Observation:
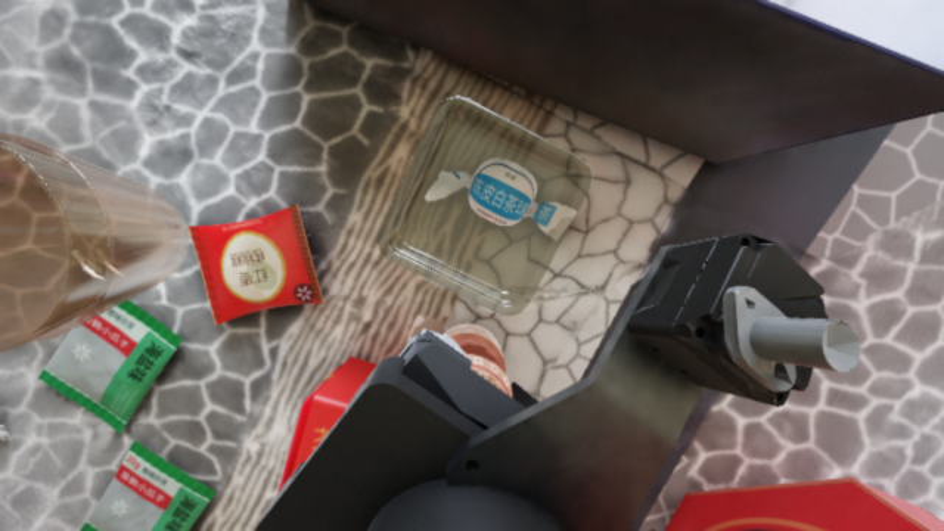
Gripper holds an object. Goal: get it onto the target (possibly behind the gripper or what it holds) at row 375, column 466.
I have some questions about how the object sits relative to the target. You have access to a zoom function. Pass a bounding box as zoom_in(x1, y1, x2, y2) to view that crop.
zoom_in(380, 310, 550, 480)
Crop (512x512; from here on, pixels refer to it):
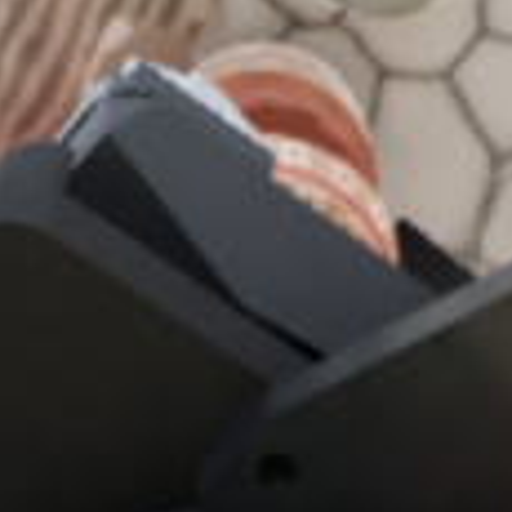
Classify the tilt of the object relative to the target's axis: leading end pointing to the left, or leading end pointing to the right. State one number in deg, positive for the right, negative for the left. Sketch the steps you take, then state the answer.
Leading end at [261, 247]
10 mm back along its center line: [253, 290]
If it were straight, that would be at [259, 276]
The difference has a component of 6.1 px to the left
At about 6.31 px/mm, that's 6.1 / 6.31 = 1.0 mm
Its back end leans asin(1.0 / 10) = 6° that way, so its leading end points to the right
Answer: 6
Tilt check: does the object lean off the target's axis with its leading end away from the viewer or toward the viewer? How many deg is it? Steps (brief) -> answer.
If it were straight, the object would be seen about 26° from end-on
It's seen about 41° from end-on
Its back end leans 41 - 26 = 15° away from the viewer, so its leading end points toward the viewer
Answer: toward, 15°
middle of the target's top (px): [260, 199]
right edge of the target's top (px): [364, 203]
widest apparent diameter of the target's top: 209 px
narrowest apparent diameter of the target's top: 197 px
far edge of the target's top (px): [255, 298]
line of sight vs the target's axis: 24°
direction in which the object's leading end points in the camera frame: [0.11, -0.36, 0.93]
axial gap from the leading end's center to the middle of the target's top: 22.7 mm
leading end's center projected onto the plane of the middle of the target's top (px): [263, 191]
